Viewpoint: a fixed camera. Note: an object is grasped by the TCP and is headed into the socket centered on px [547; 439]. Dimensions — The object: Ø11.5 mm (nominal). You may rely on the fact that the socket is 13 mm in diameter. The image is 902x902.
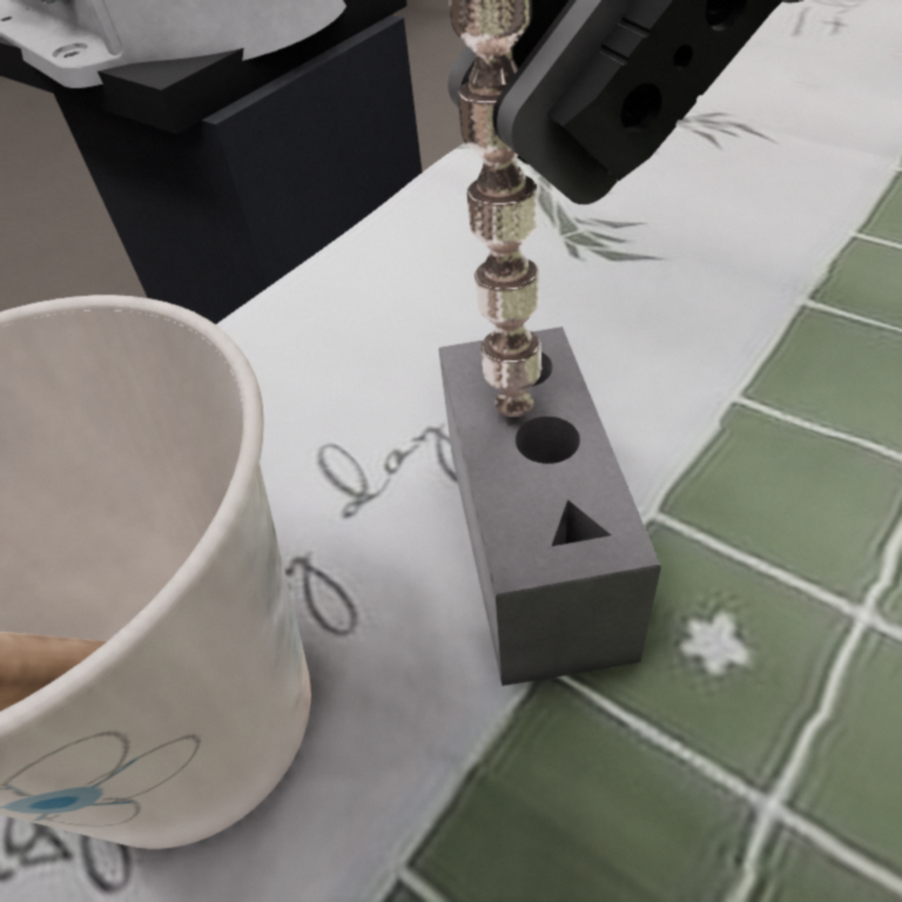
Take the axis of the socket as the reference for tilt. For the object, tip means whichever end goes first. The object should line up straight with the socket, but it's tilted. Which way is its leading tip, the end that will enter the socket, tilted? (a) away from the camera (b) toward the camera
b

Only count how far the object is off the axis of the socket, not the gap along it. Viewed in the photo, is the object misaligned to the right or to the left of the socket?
Left

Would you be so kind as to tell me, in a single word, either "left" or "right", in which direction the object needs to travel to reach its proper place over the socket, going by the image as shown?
right

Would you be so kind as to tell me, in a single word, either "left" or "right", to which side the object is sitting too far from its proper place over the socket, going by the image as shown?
left

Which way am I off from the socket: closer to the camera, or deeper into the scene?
Deeper into the scene.
